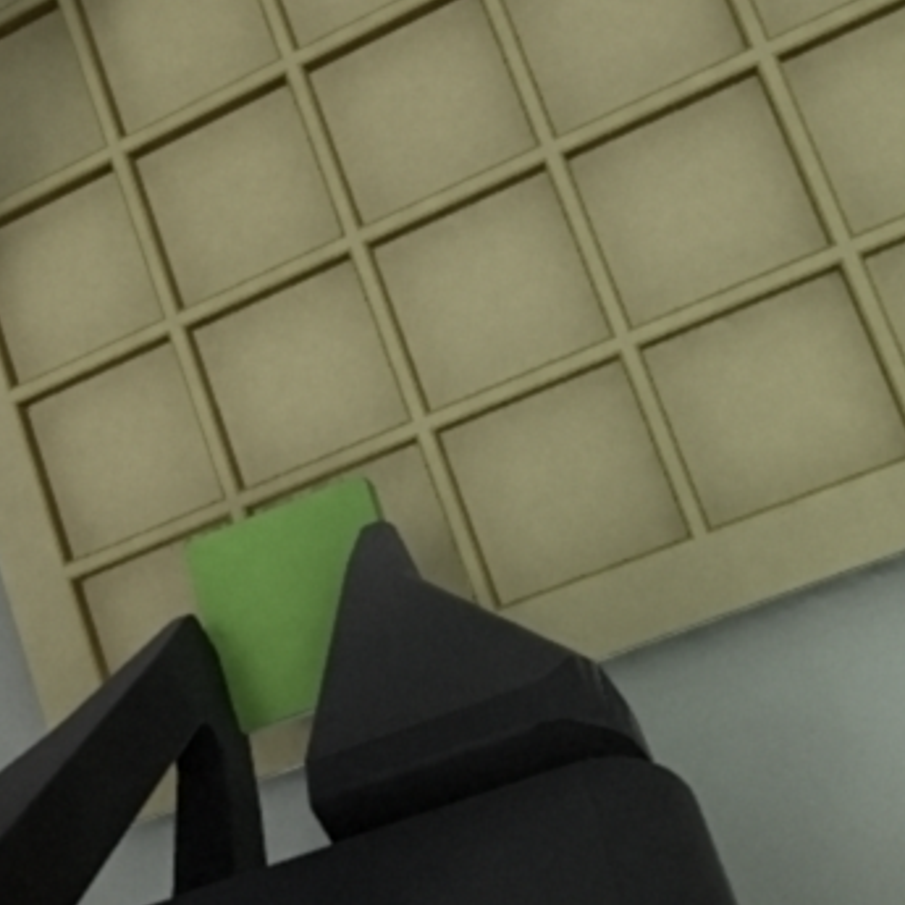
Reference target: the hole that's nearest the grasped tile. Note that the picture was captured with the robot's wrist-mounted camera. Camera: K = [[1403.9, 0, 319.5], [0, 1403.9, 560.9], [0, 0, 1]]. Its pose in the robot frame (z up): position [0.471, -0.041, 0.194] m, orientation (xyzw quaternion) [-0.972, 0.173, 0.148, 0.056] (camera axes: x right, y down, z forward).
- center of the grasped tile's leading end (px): (309, 608)
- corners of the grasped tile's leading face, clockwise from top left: (193, 548), (373, 478), (433, 672), (245, 737)
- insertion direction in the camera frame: [0.31, 0.06, 0.95]
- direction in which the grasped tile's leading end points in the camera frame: [0.33, 0.15, 0.93]
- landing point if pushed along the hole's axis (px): (362, 612)
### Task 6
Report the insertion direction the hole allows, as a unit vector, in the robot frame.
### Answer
[0.00, 0.00, -1.00]
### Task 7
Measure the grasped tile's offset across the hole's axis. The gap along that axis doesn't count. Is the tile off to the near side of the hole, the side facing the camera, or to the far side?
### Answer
near
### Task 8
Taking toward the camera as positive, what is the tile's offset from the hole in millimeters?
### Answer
1.7 mm
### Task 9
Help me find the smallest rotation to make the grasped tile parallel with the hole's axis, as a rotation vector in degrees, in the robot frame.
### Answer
[6, 0, 0]
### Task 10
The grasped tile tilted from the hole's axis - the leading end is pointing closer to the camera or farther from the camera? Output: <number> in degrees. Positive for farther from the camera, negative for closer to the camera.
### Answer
-2.5
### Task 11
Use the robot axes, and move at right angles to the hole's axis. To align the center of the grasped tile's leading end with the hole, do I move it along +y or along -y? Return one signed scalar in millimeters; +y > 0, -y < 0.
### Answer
7.1
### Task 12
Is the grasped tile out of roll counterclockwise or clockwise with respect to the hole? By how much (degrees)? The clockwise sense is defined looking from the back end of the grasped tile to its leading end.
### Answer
clockwise, 0.9°
